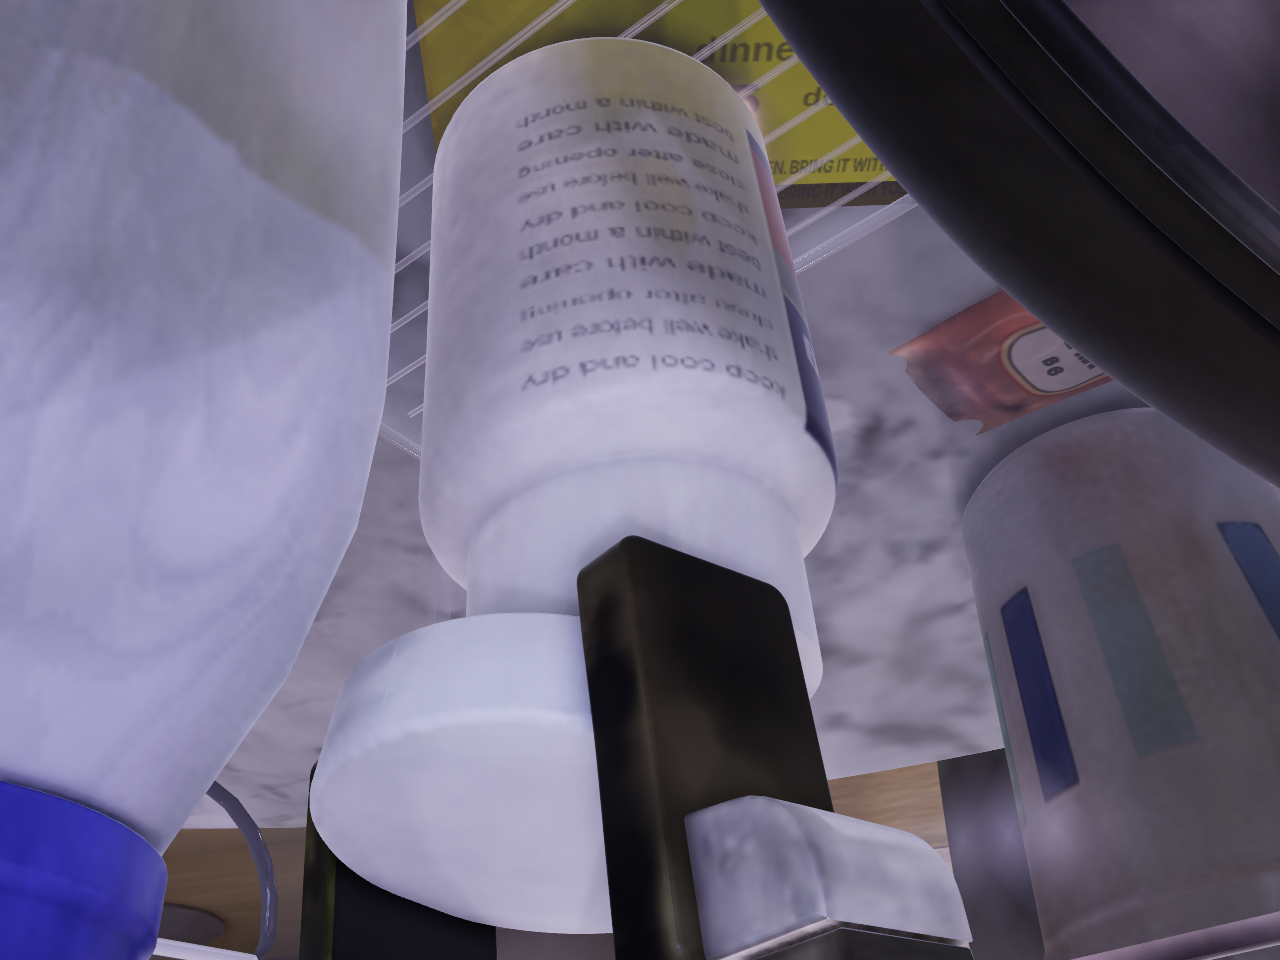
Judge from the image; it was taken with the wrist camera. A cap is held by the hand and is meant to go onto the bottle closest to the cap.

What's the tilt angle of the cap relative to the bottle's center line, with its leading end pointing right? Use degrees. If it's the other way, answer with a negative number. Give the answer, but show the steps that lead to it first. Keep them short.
Leading end at [554, 742]
10 mm back along its center line: [544, 829]
If it were straight, that would be at [558, 834]
The difference has a component of 13.7 px left
At about 9.87 px/mm, that's 13.7 / 9.87 = 1.4 mm
Its tail end leans asin(1.4 / 10) = 8° that way, so its leading end points right
Answer: 8

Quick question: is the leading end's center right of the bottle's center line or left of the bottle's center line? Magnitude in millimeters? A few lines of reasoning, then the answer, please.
Leading end at [554, 742], bottle at [644, 693]
Gap along the axis ≈ 6.6 mm
Pushed straight on, it lands at [552, 687]
Its miss has a component of 91.5 px left
Scale that way ≈ 8.91 px/mm
Offset = 91.5 / 8.91 = 10.3 mm
Answer: left, 10.3 mm

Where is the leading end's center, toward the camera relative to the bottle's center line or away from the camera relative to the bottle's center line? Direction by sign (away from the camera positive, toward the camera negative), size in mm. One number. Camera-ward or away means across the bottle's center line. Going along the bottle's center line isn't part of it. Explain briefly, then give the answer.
Leading end at [554, 742], bottle at [644, 693]
Gap along the axis ≈ 6.6 mm
Pushed straight on, it lands at [552, 687]
Its miss has a component of 13.4 px toward the camera
Scale that way ≈ 3.98 px/mm
Offset = 13.4 / 3.98 = 3.4 mm
Answer: -3.4

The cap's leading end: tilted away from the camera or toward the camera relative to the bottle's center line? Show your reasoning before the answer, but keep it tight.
Leading end at [554, 742]
10 mm back along its center line: [544, 829]
If it were straight, that would be at [558, 834]
The difference has a component of 4.3 px toward the camera
At about 3.45 px/mm, that's 4.3 / 3.45 = 1.2 mm
Its tail end leans asin(1.2 / 10) = 7° that way, so its leading end points away from the camera
Answer: away
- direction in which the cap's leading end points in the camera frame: [0.06, -0.72, 0.69]
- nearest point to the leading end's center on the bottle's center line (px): [649, 747]
